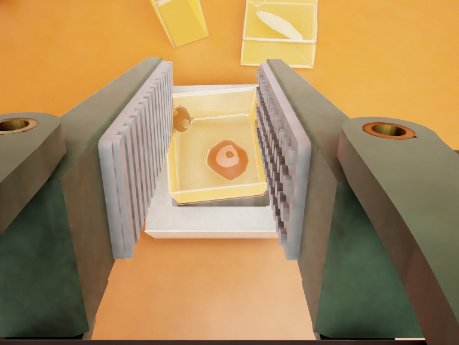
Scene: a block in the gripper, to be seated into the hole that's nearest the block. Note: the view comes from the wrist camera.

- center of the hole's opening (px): [221, 156]
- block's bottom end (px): [216, 156]
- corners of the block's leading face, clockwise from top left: [170, 119], [252, 111], [265, 196], [176, 206]
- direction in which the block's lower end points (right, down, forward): [-0.02, 0.33, 0.94]
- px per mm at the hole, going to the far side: 2.8
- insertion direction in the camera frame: [0.05, 0.30, 0.95]
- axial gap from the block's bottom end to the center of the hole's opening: 3 mm

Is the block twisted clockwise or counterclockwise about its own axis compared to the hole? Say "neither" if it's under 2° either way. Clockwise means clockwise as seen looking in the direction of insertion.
counterclockwise

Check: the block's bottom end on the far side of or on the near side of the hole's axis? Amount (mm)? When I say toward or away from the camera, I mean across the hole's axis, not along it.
0 mm

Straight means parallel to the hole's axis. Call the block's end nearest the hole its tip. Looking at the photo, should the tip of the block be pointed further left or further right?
It should be pointed further right.

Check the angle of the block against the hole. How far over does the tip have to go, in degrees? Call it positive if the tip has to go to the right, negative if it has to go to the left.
+4.5°

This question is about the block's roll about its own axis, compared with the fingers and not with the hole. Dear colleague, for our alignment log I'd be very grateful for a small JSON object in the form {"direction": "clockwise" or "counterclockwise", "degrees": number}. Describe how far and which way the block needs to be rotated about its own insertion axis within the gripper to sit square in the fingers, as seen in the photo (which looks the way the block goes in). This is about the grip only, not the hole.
{"direction": "clockwise", "degrees": 6.8}
